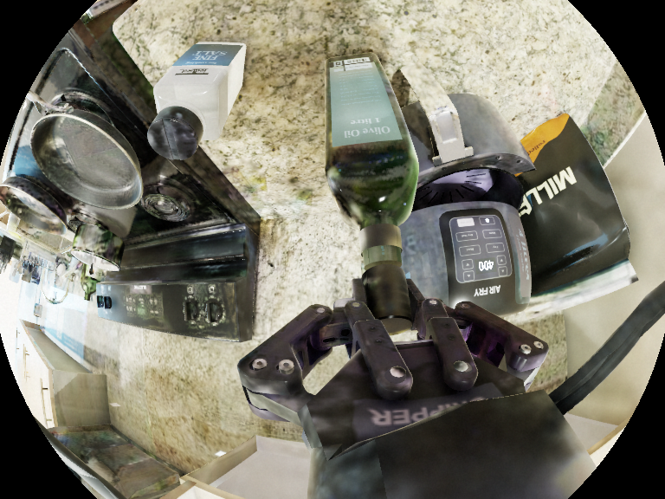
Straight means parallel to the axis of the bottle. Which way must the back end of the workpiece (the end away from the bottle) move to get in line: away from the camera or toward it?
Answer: Away from the camera
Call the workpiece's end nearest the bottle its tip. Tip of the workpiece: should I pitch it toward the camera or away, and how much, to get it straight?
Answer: Toward, 19.9°
